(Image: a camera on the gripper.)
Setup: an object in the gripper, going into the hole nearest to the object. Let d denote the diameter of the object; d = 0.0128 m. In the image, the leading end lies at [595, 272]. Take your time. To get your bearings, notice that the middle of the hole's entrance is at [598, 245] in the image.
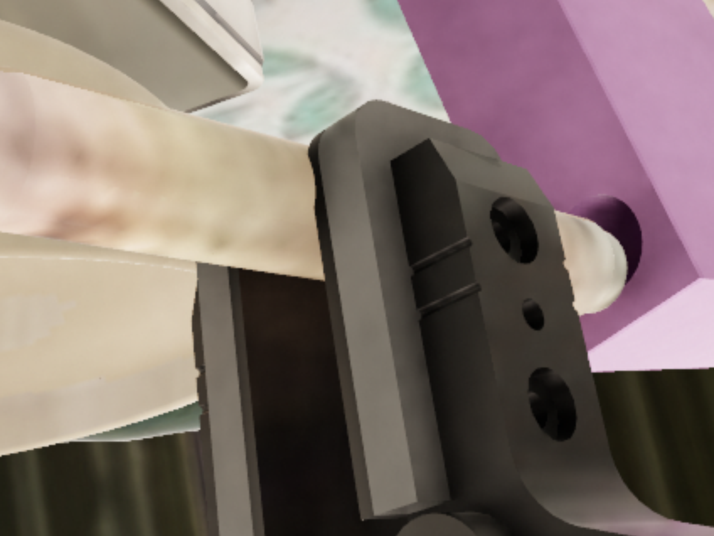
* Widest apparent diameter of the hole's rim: 102 px
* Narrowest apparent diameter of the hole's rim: 84 px
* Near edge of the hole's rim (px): [642, 248]
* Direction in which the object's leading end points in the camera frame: [0.69, 0.12, 0.72]
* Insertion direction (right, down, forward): [0.70, 0.05, 0.71]
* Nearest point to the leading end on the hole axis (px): [588, 244]
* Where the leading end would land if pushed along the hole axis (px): [605, 272]
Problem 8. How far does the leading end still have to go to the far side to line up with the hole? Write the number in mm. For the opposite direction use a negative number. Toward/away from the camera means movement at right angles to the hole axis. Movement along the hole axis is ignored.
1
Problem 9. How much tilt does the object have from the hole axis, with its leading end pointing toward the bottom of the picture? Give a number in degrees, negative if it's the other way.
4
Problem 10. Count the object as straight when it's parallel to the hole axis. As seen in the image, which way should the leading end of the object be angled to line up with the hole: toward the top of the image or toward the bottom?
top
